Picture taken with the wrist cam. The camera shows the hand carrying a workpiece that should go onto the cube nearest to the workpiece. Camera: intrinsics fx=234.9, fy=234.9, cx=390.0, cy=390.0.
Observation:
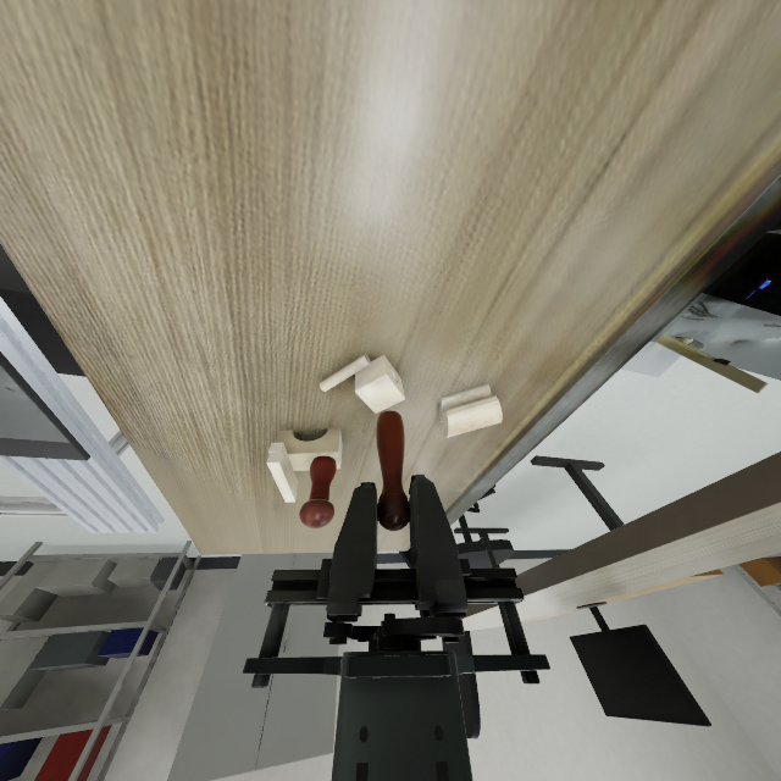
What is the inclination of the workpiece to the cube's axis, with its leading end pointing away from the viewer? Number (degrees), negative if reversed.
-1

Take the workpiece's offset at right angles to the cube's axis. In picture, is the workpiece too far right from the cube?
Yes

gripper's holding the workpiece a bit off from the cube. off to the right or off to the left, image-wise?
to the right

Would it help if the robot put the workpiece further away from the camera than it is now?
No

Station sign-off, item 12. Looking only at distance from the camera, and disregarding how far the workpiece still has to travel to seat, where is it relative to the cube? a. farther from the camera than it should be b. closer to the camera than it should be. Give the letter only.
a

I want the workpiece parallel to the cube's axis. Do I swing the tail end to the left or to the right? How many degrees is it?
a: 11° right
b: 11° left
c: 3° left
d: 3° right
d
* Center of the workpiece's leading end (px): (389, 418)
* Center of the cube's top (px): (380, 396)
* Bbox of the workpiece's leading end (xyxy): [377, 409, 401, 426]
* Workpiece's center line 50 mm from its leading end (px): (392, 486)
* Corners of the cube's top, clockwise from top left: (353, 392), (386, 374), (405, 400), (375, 414)
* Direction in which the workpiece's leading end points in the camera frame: [-0.03, -0.66, 0.75]
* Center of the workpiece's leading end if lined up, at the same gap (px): (382, 416)
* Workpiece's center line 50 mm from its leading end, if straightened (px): (398, 485)
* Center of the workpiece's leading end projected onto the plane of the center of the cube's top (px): (387, 397)
